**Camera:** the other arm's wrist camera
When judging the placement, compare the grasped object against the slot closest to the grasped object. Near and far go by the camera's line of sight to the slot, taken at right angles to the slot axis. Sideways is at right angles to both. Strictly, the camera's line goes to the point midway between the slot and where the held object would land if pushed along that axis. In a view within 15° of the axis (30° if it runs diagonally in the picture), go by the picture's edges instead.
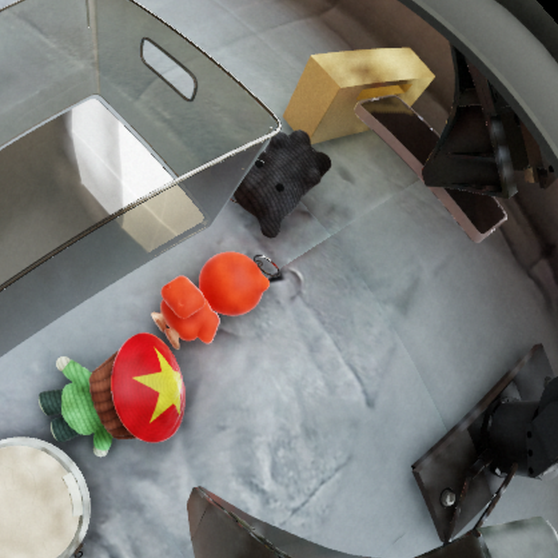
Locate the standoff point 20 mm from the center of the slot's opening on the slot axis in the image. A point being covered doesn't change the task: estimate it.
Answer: [400, 109]
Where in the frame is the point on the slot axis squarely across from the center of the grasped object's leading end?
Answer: [388, 94]
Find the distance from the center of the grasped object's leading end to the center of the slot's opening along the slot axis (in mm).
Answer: 4
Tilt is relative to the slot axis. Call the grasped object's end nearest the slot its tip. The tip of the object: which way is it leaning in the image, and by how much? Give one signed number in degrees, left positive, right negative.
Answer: 11°
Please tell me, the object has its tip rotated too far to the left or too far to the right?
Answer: Too far to the left.
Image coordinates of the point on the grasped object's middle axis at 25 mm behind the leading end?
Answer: [395, 121]
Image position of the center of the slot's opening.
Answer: [385, 91]
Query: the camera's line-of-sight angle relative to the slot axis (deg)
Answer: 69
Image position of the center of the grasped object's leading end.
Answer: [373, 101]
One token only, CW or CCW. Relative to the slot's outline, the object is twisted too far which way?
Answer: CW
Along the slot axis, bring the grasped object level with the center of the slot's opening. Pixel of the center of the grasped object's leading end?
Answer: [370, 97]
